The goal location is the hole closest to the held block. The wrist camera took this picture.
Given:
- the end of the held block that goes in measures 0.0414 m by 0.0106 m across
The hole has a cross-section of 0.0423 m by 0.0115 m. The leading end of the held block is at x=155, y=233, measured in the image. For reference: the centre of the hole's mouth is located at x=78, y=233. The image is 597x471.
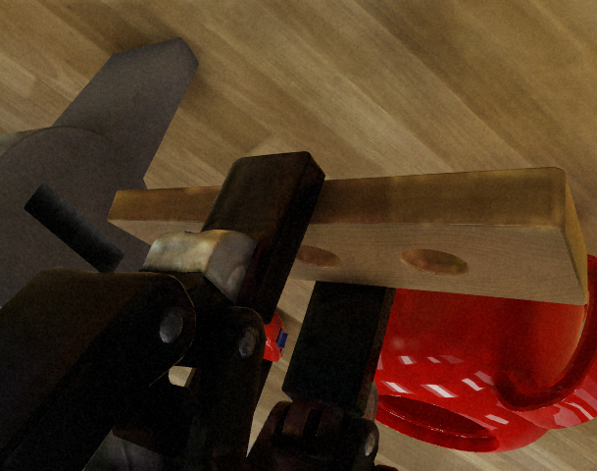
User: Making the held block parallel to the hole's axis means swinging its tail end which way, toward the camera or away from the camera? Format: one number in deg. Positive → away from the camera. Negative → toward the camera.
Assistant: 0.5

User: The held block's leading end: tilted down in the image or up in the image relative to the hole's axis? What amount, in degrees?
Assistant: down, 0.2°

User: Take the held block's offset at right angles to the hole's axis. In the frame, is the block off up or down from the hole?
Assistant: up

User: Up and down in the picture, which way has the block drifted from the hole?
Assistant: Up

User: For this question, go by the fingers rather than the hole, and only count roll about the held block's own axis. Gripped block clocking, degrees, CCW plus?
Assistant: +10.5°

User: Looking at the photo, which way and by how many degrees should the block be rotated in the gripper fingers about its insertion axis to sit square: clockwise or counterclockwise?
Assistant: clockwise, 10.5°

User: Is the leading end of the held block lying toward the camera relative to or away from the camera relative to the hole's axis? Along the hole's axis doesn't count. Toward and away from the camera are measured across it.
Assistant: away

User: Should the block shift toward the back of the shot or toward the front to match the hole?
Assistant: Toward the front

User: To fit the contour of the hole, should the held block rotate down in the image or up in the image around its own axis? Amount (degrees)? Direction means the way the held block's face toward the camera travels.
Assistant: up, 12.5°

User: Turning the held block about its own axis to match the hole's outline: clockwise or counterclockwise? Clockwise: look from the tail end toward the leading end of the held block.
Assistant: clockwise

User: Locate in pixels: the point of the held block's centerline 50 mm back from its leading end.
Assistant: x=290, y=236

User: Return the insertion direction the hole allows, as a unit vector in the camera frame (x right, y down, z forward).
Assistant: [-0.80, -0.02, 0.59]

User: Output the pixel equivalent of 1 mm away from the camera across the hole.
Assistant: 2.5

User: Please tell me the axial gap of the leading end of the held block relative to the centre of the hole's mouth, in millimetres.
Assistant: 33.0 mm

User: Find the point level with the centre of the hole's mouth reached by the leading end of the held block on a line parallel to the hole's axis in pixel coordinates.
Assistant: x=88, y=231

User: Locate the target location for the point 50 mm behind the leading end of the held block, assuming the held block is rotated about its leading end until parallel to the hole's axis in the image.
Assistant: x=291, y=237
